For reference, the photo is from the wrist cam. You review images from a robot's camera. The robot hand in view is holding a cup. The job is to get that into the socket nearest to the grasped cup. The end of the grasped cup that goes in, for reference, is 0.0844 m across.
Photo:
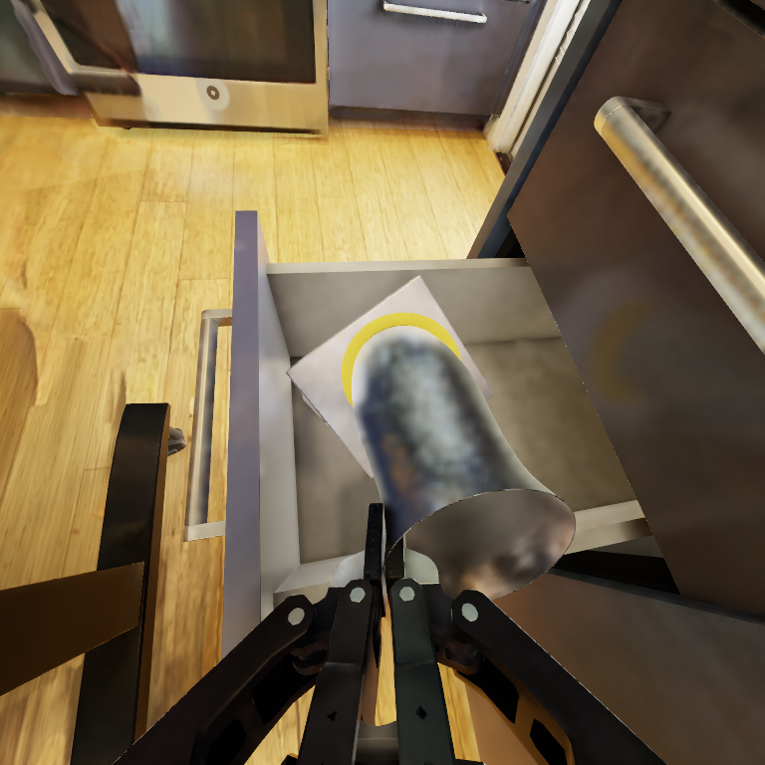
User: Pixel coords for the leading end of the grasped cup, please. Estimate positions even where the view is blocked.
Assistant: (400, 370)
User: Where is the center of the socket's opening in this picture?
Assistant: (402, 374)
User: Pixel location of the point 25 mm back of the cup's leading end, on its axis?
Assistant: (407, 385)
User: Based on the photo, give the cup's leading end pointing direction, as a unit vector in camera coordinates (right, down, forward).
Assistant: [-0.15, -0.51, 0.85]
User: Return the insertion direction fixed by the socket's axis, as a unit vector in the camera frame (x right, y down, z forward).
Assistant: [-0.08, -0.24, 0.97]
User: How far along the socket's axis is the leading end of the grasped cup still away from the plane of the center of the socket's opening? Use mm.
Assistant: Hard to tell from nearly end-on: about 0 to 28 mm. A look from the side would help.
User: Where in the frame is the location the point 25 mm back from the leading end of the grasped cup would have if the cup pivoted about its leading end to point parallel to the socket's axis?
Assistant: (404, 376)
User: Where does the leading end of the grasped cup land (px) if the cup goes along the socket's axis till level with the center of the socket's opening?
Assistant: (398, 367)
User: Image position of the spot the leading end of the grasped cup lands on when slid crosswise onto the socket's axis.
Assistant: (404, 377)
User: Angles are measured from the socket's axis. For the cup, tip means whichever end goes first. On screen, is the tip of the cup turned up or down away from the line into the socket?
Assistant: up
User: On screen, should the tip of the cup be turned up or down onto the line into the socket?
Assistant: down
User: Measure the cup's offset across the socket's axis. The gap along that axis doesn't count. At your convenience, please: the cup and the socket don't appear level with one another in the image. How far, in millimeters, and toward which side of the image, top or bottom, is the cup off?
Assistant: Toward the top, 6.6 mm
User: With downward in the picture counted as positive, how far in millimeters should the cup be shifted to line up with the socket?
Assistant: +6.6 mm
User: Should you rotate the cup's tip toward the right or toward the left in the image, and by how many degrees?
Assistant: Toward the right, 5°
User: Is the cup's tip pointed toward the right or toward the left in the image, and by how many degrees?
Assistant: Toward the left, 5°
